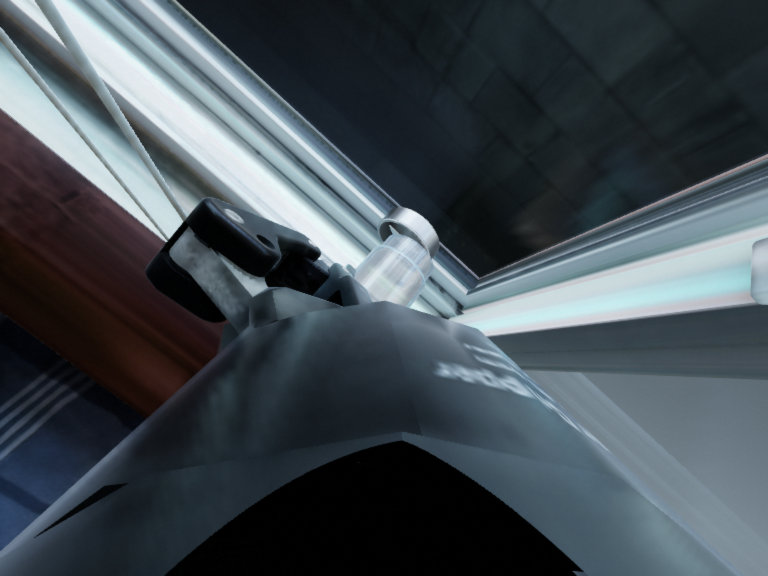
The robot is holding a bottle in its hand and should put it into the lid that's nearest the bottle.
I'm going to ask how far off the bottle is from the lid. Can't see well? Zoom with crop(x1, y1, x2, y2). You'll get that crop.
crop(350, 210, 470, 330)
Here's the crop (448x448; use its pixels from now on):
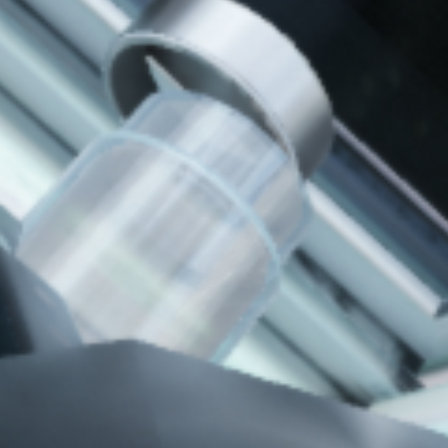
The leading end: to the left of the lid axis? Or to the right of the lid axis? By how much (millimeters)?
8.7 mm right
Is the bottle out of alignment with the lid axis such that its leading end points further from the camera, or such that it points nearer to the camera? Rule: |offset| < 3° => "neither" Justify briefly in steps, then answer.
If it were straight, the bottle would be seen about 61° from end-on
It's seen about 61° from end-on
Its back end leans 61 - 61 = 0°
Answer: neither
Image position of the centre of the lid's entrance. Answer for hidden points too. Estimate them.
(195, 130)
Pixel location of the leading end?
(223, 170)
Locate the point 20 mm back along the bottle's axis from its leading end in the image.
(160, 247)
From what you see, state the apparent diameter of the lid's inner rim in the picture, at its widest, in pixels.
218
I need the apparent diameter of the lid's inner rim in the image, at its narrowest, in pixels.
108
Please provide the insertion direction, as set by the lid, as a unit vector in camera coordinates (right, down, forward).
[0.60, -0.73, 0.34]
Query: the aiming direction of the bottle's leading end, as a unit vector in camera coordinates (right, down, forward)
[0.59, -0.72, 0.35]
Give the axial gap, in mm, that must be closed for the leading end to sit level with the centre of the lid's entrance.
2.8 mm
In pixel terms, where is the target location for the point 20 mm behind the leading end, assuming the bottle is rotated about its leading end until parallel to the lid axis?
(159, 247)
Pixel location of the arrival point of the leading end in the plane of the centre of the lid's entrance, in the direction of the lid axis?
(231, 159)
